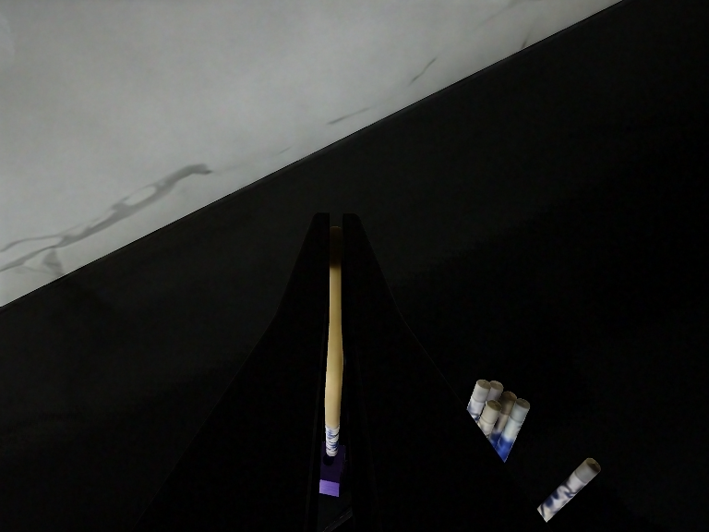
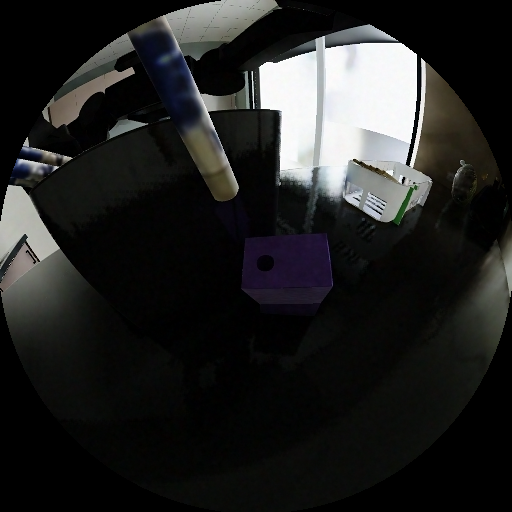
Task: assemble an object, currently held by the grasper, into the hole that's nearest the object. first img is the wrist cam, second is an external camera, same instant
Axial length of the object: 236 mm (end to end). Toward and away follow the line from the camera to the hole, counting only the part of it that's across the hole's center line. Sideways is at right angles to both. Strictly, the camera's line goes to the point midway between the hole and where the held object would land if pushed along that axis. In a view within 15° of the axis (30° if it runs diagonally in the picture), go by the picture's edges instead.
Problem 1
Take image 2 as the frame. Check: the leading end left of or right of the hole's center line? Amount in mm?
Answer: 2 mm left
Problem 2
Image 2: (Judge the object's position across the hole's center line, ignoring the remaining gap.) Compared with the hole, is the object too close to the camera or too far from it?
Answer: Too far
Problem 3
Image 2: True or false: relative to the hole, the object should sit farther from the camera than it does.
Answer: False
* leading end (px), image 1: [332, 450]
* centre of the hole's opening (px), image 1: [328, 459]
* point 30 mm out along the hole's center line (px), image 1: [327, 447]
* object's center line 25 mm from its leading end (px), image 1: [332, 442]
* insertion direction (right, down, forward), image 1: [-0.03, 0.60, 0.80]
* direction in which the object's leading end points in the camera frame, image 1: [-0.04, 0.53, 0.85]
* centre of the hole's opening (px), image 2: [265, 262]
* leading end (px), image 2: [227, 194]
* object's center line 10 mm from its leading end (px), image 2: [213, 165]
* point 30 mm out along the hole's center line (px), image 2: [248, 225]
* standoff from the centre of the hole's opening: 40 mm
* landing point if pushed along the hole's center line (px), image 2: [257, 254]
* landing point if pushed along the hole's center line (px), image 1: [332, 467]
